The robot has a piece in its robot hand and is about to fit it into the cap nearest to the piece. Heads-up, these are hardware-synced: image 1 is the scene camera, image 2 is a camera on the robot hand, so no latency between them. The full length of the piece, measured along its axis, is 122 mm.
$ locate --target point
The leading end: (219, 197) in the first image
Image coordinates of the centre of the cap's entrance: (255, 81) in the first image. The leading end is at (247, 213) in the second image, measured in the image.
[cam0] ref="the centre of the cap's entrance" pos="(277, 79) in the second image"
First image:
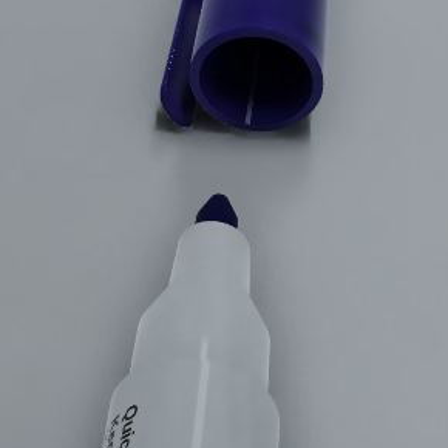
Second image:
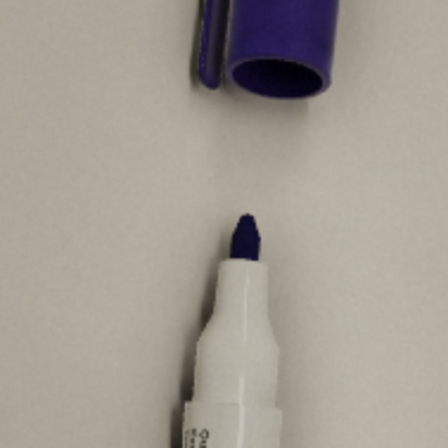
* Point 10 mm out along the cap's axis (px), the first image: (248, 139)
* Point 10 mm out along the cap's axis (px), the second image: (269, 152)
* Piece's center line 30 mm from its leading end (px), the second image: (233, 416)
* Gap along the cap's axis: 18.7 mm
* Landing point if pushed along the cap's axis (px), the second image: (261, 78)
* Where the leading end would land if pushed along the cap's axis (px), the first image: (236, 84)
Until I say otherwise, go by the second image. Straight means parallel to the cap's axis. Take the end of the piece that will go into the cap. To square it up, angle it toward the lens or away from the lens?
Toward the lens
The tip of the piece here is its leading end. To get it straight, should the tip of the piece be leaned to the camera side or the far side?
Lean it 2° to the camera side.
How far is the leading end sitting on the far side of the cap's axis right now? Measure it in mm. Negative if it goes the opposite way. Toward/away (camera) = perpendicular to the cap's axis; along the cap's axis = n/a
0.3
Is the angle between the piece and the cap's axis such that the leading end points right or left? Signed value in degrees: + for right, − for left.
-2
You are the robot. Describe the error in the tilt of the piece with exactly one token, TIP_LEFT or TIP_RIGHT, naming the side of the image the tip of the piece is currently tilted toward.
TIP_LEFT
